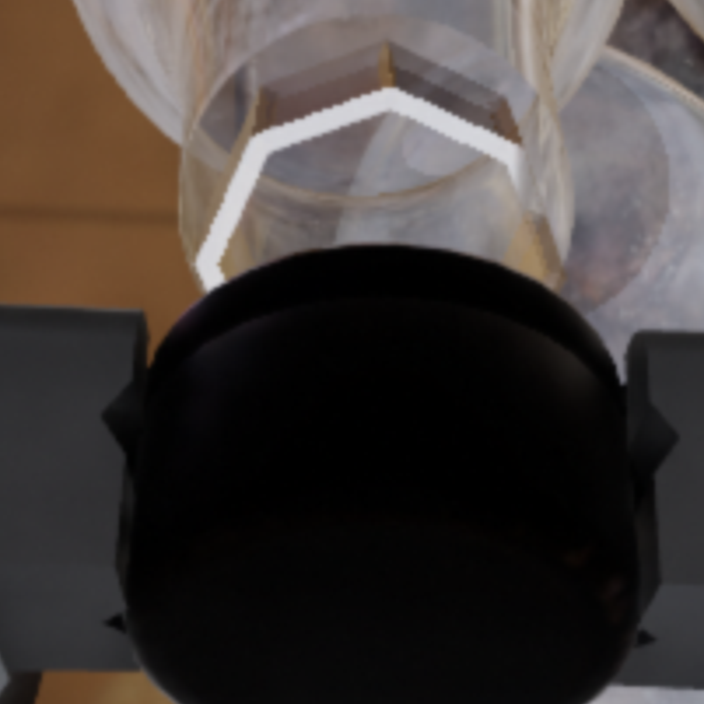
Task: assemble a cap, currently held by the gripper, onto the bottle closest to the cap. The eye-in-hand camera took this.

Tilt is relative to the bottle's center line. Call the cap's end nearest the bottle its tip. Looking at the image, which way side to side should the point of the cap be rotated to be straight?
Left

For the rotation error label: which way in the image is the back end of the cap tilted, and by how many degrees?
Left, 3°

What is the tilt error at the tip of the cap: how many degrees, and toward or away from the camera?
26° toward the camera

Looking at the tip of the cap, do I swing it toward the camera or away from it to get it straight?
Away

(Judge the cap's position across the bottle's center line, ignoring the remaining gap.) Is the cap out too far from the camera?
Yes

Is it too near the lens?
No
